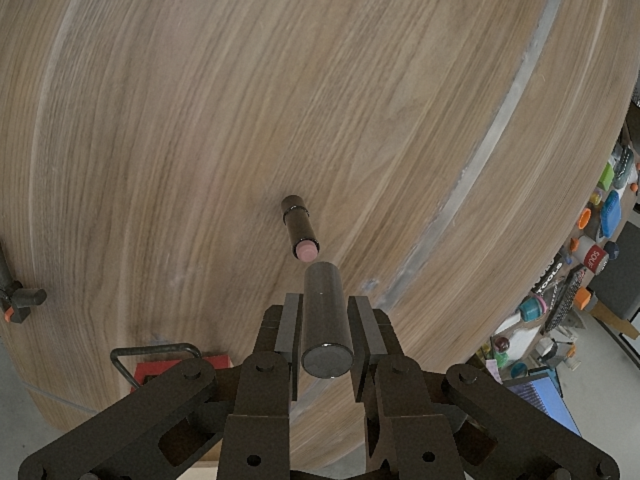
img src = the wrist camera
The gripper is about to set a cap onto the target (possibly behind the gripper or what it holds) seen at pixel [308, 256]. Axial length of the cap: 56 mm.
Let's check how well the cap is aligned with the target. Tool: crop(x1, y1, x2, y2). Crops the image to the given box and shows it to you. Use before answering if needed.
crop(260, 230, 370, 340)
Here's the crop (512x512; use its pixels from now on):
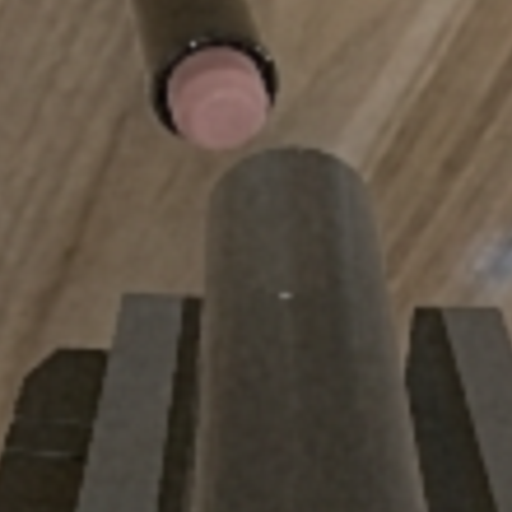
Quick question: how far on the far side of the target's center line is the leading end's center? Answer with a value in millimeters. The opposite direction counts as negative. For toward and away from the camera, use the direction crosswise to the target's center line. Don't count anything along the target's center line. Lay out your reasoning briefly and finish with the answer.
Leading end at [290, 223], target at [225, 122]
Gap along the axis ≈ 19.8 mm
Pushed straight on, it lands at [254, 121]
Its miss has a component of 8.3 px farther from the camera
Scale that way ≈ 6.87 px/mm
Offset = 8.3 / 6.87 = 1.2 mm
Final answer: +1.2
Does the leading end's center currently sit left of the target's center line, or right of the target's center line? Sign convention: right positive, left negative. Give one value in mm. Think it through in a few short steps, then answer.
Leading end at [290, 223], target at [225, 122]
Gap along the axis ≈ 19.8 mm
Pushed straight on, it lands at [254, 121]
Its miss has a component of 27.9 px right
Scale that way ≈ 8.45 px/mm
Offset = 27.9 / 8.45 = 3.3 mm
Final answer: +3.3
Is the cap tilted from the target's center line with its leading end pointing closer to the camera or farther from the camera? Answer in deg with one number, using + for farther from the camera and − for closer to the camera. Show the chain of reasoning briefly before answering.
Leading end at [290, 223]
30 mm back along its center line: [301, 396]
If it were straight, that would be at [361, 425]
The difference has a component of 39.9 px closer to the camera
At about 7.37 px/mm, that's 39.9 / 7.37 = 5.4 mm
Its rear end leans asin(5.4 / 30) = 10° that way, so its leading end points farther from the camera
Final answer: +10
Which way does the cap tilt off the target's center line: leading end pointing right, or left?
Right
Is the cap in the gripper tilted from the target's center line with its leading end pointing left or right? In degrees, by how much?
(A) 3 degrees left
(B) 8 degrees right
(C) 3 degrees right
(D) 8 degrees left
B
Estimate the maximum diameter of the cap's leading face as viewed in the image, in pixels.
174 px
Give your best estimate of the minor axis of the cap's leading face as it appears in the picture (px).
148 px
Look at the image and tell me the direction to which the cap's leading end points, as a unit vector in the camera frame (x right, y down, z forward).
[-0.03, -0.39, 0.92]
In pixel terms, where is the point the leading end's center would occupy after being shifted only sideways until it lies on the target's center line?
[257, 224]
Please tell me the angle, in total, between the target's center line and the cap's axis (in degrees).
13 degrees
